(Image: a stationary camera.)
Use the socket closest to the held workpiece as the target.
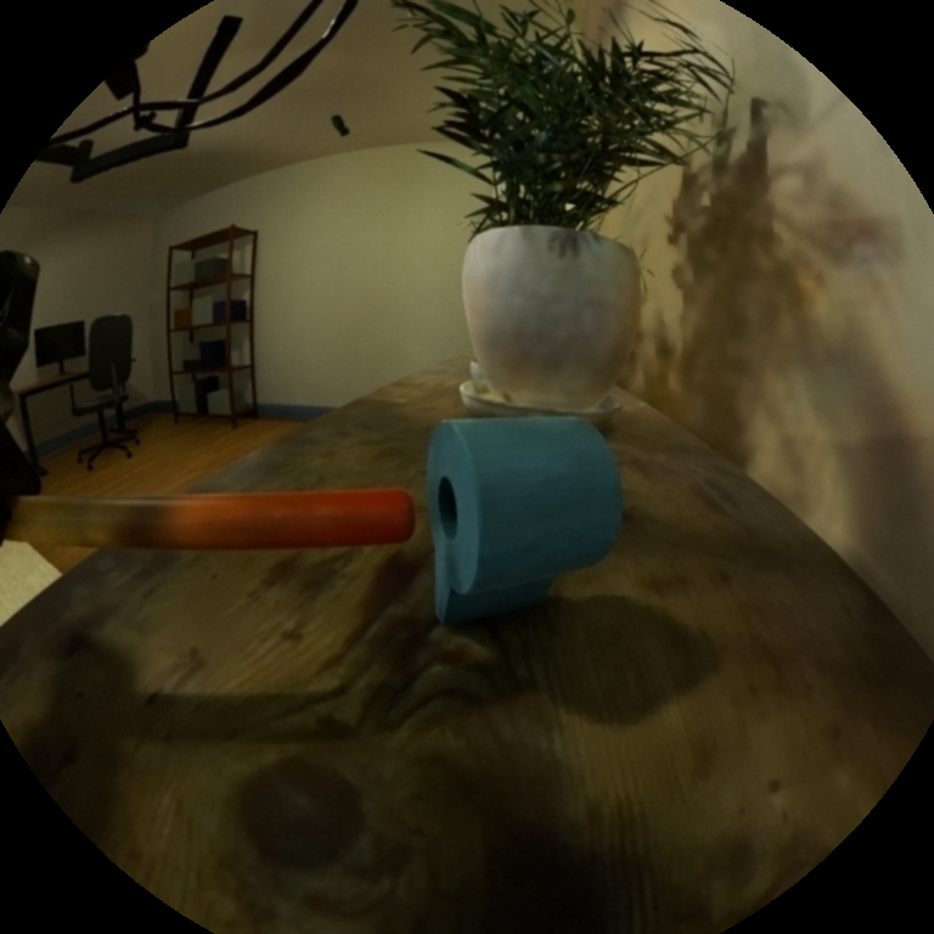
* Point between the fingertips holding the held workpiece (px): (13, 520)
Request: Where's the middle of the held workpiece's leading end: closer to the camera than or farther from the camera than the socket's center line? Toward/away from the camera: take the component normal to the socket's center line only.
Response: Farther
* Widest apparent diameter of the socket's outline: 65 px
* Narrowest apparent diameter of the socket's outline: 18 px
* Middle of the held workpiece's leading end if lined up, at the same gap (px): (414, 511)
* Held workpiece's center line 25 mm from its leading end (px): (297, 520)
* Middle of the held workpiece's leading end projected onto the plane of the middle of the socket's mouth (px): (443, 511)
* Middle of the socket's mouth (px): (447, 508)
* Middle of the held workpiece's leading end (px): (412, 515)
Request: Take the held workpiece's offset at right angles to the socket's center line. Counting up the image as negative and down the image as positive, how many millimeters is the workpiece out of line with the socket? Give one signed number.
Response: +0.6 mm
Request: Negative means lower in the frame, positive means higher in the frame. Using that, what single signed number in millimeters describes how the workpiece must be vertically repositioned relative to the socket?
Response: +0.6 mm
